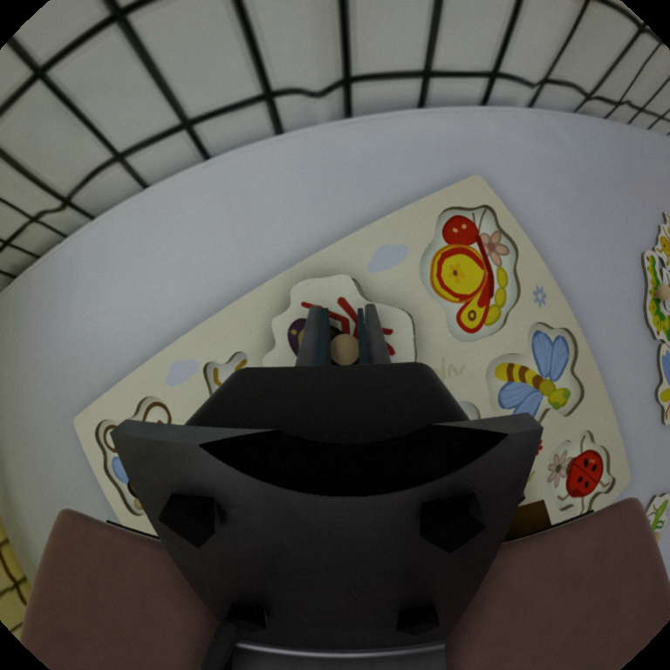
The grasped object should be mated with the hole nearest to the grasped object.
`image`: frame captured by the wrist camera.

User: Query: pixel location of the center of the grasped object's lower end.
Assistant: (339, 348)
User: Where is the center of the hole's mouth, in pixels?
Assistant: (347, 345)
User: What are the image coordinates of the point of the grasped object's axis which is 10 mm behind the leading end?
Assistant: (338, 347)
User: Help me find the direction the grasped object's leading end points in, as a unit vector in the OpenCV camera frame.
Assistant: [0.05, 0.09, 1.00]
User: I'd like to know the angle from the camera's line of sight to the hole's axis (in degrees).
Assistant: 5
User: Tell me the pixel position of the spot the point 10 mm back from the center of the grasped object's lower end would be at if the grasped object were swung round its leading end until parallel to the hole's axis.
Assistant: (337, 347)
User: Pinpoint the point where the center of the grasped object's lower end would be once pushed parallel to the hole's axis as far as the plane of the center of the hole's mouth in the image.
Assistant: (340, 349)
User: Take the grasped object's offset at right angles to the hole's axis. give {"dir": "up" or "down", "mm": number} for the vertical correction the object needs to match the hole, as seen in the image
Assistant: {"dir": "up", "mm": 2}
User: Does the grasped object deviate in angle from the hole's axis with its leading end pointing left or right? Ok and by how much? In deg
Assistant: 1° left
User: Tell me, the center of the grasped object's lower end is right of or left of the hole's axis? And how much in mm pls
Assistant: 3 mm left
